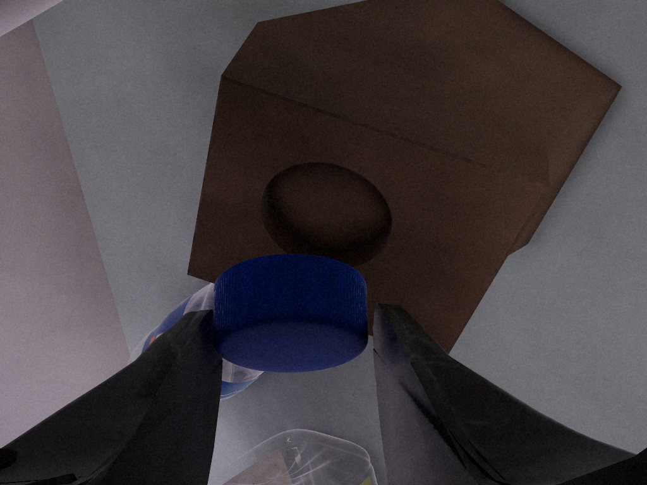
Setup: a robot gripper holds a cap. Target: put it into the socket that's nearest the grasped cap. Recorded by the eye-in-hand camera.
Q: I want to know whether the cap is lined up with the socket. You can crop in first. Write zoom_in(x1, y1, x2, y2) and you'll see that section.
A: zoom_in(80, 70, 470, 460)
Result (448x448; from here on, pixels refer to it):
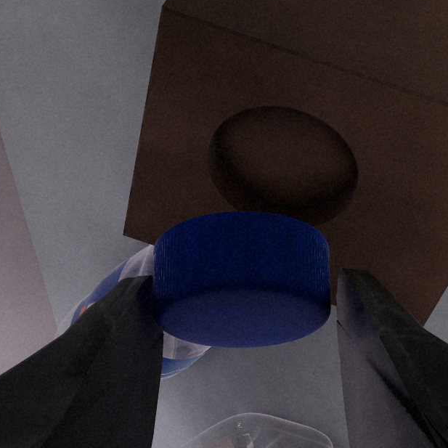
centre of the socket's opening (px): (281, 170)
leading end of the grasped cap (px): (241, 251)
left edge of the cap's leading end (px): (153, 247)
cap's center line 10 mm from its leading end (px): (242, 305)
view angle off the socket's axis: 40 degrees
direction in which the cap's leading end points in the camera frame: [-0.03, -0.87, 0.49]
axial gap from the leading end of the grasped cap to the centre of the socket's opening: 34.3 mm
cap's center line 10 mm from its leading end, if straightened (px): (227, 293)
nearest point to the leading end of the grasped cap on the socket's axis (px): (243, 285)
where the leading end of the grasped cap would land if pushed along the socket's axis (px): (281, 138)
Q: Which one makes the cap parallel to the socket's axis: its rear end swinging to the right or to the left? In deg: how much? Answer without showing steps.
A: left, 18 degrees
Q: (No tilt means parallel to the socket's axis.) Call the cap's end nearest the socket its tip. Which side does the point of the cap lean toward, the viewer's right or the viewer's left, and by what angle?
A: The viewer's left, 18°
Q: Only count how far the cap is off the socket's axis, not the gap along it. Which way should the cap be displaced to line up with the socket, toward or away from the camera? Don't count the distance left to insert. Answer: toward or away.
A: away
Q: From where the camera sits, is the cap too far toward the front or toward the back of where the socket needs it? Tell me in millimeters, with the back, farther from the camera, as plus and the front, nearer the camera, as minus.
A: -8.2 mm
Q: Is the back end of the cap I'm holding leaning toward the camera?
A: No.
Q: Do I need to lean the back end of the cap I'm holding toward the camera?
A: Yes.
